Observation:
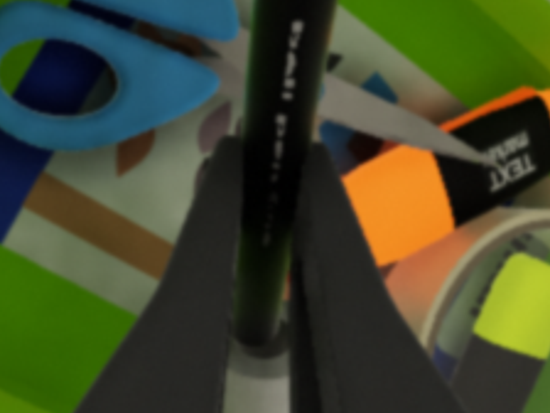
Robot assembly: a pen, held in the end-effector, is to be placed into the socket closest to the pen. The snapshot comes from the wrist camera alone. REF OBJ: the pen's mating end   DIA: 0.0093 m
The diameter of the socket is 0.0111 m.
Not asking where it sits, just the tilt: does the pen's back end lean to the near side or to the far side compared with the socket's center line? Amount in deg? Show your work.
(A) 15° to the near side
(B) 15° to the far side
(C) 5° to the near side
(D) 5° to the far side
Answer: If it were straight, the pen would be seen about 42° from end-on
It's seen about 27° from end-on
Its back end leans 42 - 27 = 15° to the near side, so its leading end points to the far side
So: A

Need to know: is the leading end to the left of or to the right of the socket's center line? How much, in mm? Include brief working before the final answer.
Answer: Leading end at [252, 325], socket at [262, 335]
Gap along the axis ≈ 1.3 mm
Pushed straight in, it lands at [251, 330]
Its miss has a component of 10.9 px left
Scale that way ≈ 5.49 px/mm
Offset = 10.9 / 5.49 = 2.0 mm
So: left, 2.0 mm

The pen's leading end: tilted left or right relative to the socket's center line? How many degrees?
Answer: 0°
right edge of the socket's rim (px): [292, 339]
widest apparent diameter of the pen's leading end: 52 px
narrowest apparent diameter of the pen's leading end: 46 px
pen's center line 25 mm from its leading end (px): [261, 253]
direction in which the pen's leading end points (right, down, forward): [-0.15, 0.51, 0.85]
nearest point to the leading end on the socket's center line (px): [262, 330]
